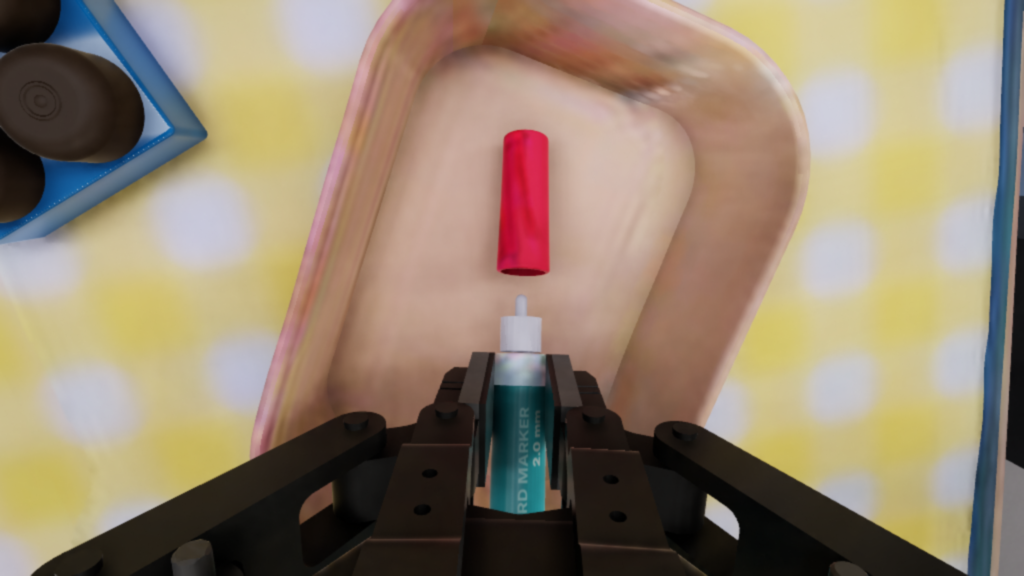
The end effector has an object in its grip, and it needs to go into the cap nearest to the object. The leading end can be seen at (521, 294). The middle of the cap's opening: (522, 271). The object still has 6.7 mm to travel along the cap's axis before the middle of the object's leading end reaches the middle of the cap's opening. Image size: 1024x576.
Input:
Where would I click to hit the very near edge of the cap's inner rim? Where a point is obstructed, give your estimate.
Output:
(523, 268)
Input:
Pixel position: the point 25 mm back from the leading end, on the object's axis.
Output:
(520, 377)
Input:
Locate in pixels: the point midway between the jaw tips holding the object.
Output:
(519, 393)
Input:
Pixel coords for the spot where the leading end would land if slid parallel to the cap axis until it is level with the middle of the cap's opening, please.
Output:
(522, 272)
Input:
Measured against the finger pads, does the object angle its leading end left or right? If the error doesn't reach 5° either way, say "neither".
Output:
neither
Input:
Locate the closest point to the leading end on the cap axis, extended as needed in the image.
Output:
(522, 293)
